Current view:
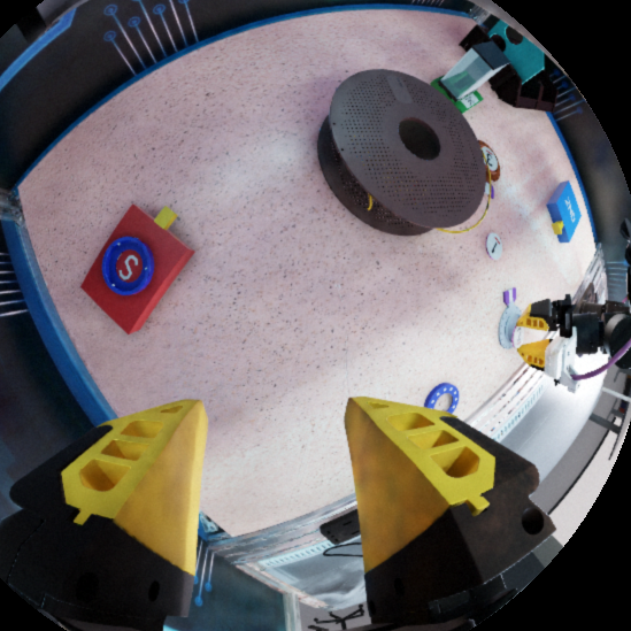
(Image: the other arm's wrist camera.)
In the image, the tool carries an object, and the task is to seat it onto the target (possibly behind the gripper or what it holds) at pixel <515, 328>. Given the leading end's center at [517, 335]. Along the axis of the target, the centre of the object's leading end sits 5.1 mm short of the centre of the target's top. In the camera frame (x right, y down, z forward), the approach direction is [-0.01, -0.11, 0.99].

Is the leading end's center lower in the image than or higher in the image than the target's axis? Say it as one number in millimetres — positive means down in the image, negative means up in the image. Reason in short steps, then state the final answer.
Leading end at [517, 335], target at [515, 328]
Gap along the axis ≈ 5.1 mm
Pushed straight on, it lands at [515, 334]
Its miss has a component of 6.5 px down in the image
Scale that way ≈ 0.63 px/mm
Offset = 6.5 / 0.63 = 10.3 mm
So: 10.3
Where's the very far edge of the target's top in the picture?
[522, 330]
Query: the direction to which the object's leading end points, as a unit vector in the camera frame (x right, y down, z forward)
[-0.11, -0.08, 0.99]
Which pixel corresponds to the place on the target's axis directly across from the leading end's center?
[517, 328]
